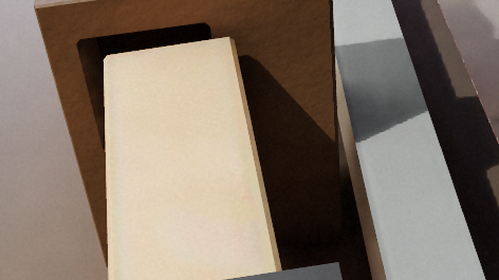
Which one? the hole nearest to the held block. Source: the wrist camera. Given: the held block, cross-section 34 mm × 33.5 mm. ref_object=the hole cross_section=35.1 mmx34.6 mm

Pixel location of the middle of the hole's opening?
[153, 90]

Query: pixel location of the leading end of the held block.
[177, 100]

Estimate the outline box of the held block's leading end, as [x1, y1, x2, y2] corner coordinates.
[102, 34, 245, 160]

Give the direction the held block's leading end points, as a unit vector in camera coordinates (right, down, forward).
[-0.09, -0.72, 0.69]

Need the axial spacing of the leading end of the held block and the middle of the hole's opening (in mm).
2.8

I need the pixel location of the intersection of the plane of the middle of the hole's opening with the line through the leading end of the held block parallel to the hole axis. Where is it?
[177, 95]

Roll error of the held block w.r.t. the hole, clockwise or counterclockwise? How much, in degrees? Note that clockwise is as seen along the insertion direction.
1° clockwise

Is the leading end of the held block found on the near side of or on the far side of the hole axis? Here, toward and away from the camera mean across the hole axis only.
far side

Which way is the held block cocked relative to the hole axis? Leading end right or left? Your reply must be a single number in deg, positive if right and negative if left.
-4

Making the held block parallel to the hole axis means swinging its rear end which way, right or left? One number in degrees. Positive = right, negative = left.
-4

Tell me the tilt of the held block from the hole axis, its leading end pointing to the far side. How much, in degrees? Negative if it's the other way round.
-2

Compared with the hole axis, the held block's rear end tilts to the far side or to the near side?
far side
